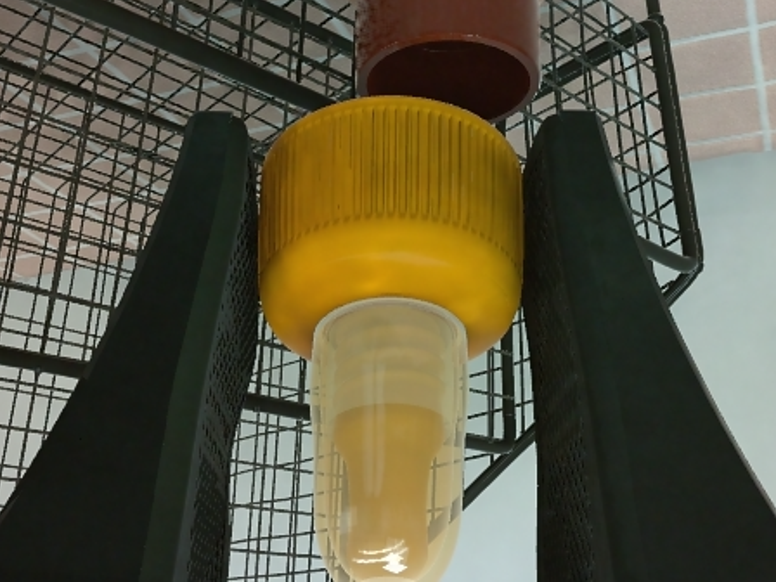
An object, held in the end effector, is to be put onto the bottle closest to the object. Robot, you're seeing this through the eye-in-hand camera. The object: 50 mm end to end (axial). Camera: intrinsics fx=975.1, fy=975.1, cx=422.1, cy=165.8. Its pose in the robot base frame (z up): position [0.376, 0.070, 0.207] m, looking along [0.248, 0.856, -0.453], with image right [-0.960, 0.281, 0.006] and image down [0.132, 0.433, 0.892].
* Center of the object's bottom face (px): (392, 182)
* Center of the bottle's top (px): (448, 86)
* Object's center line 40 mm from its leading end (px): (392, 498)
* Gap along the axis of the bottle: 13.8 mm
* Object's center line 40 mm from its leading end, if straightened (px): (388, 519)
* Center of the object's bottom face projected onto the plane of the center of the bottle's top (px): (393, 88)
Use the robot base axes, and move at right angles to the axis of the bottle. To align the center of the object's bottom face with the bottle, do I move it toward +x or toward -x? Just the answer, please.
-x
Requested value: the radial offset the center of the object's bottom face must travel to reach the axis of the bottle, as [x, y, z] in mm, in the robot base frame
[-7.1, 1.7, 0.0]
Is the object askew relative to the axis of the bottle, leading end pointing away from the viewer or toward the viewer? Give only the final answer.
Away
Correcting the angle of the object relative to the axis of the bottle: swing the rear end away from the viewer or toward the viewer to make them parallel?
Away
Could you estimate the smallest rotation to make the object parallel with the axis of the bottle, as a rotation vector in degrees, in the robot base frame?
[-12, 4, 0]
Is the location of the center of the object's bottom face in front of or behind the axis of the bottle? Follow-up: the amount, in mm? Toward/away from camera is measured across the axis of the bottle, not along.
Behind, 0.4 mm
